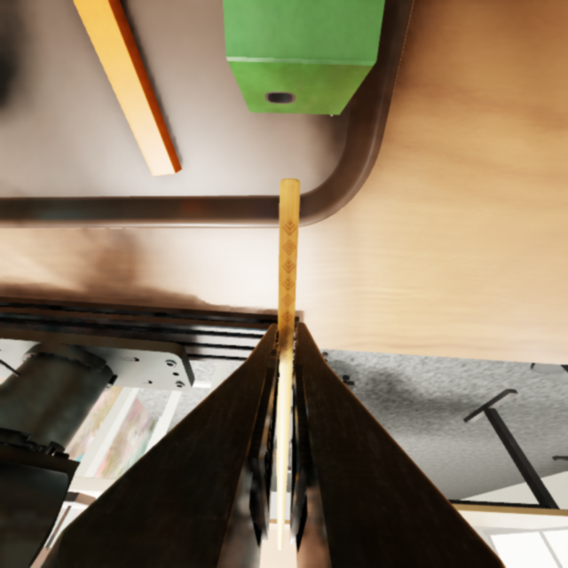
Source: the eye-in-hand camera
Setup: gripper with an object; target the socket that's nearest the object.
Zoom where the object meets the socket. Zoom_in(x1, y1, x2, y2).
zoom_in(180, 60, 420, 300)
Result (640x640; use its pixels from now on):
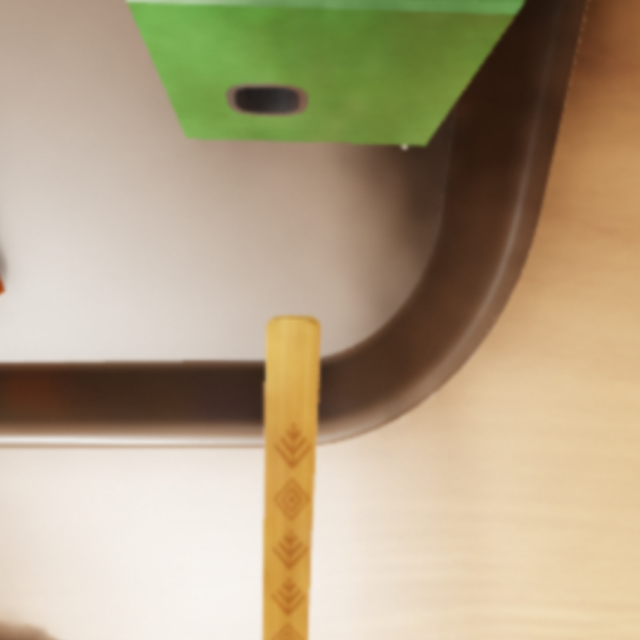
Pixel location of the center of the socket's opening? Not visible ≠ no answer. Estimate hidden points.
(267, 100)
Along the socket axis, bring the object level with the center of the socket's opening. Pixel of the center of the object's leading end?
(301, 86)
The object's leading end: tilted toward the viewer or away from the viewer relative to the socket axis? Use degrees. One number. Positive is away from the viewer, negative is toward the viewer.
1
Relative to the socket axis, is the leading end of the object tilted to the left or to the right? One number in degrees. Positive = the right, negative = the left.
0
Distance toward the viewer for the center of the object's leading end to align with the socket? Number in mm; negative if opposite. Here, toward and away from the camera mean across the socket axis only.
-4.3
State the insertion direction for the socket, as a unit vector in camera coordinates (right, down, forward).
[0.03, -0.93, -0.38]
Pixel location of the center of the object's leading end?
(293, 317)
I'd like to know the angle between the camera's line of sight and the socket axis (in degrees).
72°
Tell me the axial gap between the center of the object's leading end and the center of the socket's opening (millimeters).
23.1 mm
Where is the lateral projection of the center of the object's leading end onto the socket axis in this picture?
(263, 318)
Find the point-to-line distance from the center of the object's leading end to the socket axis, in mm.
5.7 mm
